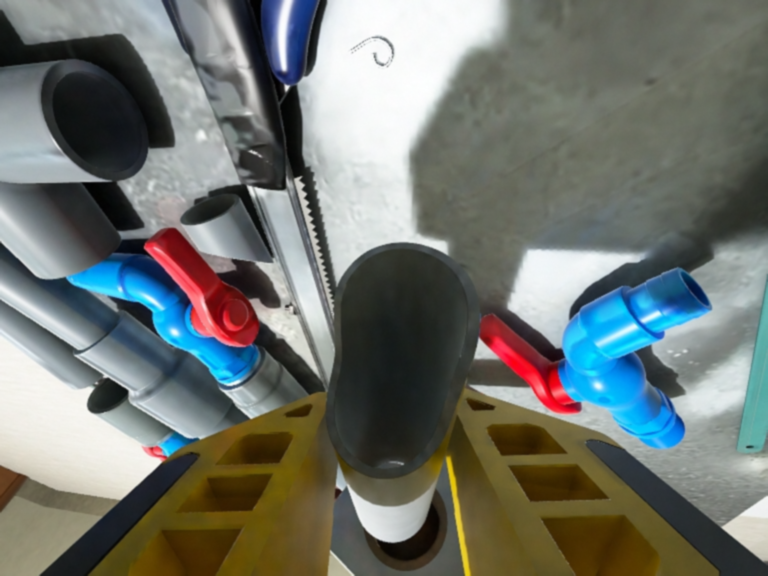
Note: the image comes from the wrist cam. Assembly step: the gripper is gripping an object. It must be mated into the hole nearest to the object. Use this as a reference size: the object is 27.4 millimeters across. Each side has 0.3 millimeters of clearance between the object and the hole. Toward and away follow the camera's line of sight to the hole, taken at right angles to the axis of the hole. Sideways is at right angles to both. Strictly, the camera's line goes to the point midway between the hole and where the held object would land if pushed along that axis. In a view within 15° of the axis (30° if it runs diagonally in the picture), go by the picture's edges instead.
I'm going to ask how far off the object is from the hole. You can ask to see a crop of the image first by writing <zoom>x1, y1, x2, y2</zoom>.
<zoom>190, 236, 530, 576</zoom>
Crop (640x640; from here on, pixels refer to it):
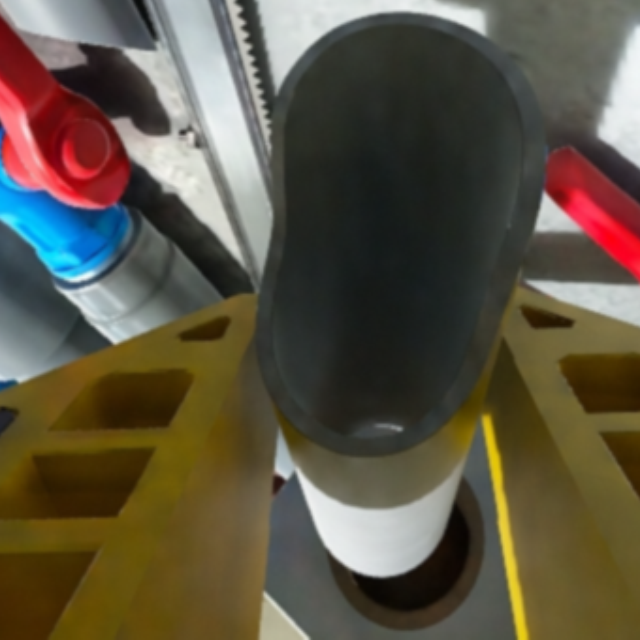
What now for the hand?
Swing the object's back end 5° left and 6° away from the camera, pivoting on its leading end. Move the object 1.9 mm right and 1.9 mm toward the camera. Then push it straight in.
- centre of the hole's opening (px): [404, 530]
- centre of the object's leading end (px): [380, 492]
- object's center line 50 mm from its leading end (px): [378, 402]
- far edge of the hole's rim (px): [380, 465]
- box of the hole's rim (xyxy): [340, 460, 469, 610]
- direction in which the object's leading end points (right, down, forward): [0.02, 0.69, 0.73]
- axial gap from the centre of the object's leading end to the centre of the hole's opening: 21.3 mm
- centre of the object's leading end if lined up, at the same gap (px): [393, 498]
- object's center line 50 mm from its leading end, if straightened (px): [337, 377]
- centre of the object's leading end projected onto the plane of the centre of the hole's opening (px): [392, 524]
